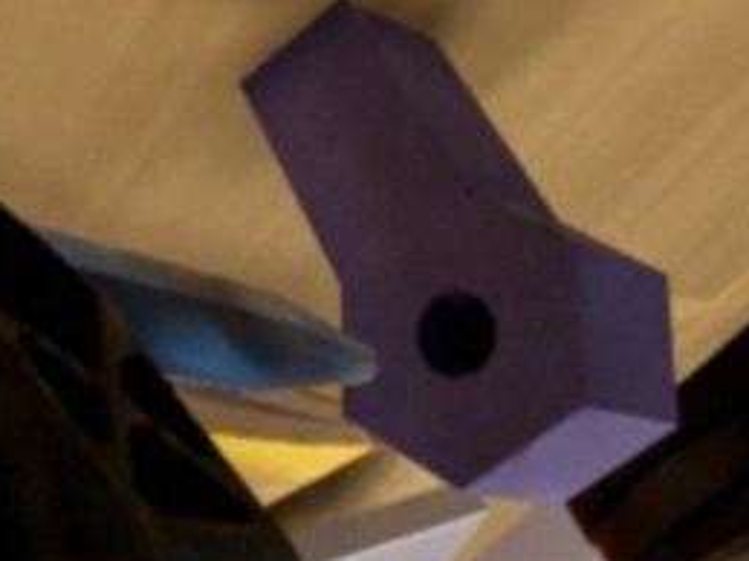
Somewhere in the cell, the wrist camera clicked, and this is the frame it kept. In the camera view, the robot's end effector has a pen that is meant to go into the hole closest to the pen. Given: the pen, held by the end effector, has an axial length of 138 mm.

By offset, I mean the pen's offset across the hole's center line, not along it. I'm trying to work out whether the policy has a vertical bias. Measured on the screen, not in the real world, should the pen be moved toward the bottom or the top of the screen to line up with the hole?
Top
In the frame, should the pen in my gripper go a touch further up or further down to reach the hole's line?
up
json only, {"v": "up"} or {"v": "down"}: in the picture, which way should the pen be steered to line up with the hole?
{"v": "up"}
